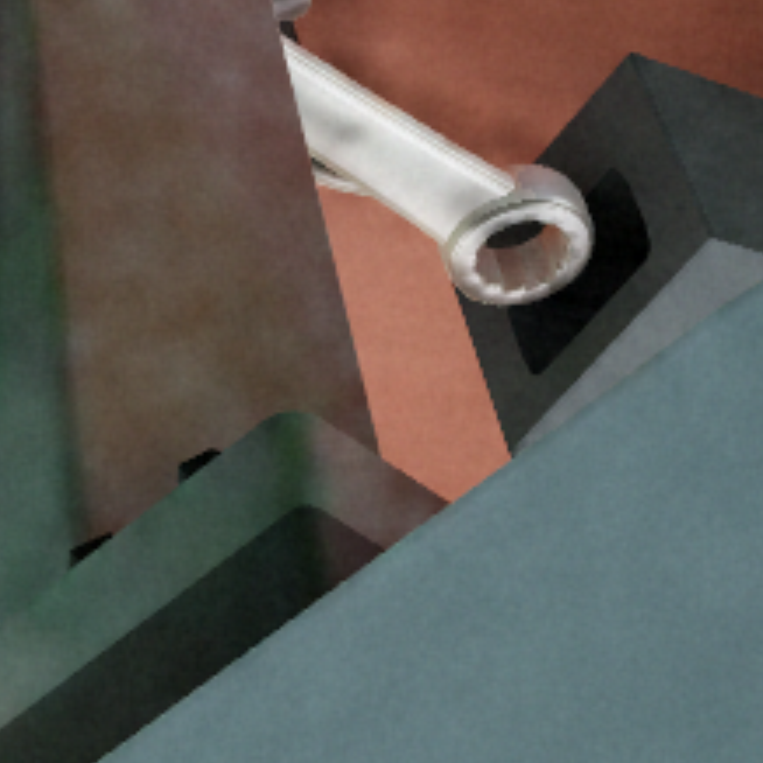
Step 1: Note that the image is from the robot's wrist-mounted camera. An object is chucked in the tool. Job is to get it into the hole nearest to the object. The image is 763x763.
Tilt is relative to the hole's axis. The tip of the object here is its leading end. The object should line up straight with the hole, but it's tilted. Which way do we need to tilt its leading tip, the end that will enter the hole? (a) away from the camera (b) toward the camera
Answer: b
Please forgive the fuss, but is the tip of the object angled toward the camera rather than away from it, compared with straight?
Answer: No
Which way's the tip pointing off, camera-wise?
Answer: Away from the camera.
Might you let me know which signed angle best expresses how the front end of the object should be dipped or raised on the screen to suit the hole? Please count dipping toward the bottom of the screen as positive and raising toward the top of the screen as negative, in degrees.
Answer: -11.4°
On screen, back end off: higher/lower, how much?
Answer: Higher, 11.4°
